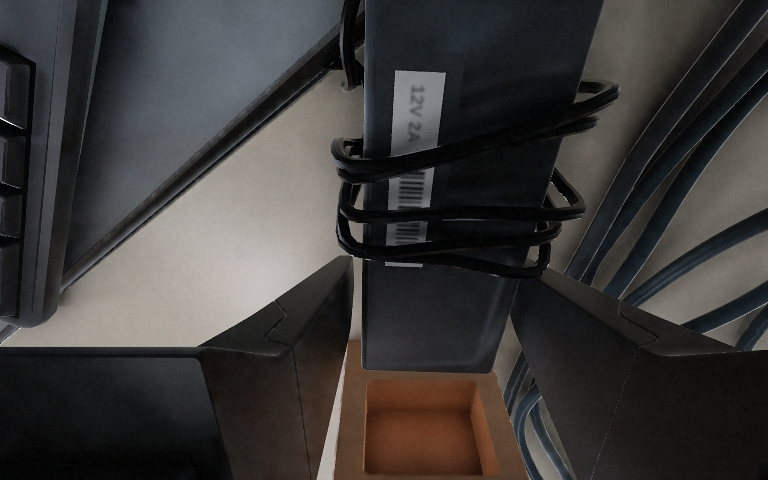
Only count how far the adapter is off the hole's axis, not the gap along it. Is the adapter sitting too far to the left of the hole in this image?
Yes
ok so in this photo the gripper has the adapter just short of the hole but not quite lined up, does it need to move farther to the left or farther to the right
farther to the right
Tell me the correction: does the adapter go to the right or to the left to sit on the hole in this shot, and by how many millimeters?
To the right, 4.2 millimeters
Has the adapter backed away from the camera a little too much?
Yes
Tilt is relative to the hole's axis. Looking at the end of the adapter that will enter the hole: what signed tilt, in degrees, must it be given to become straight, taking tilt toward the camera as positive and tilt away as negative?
2.5°
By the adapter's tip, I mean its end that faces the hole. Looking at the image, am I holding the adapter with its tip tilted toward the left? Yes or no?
Yes
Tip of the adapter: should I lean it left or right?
Right.
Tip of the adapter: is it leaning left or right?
Left.
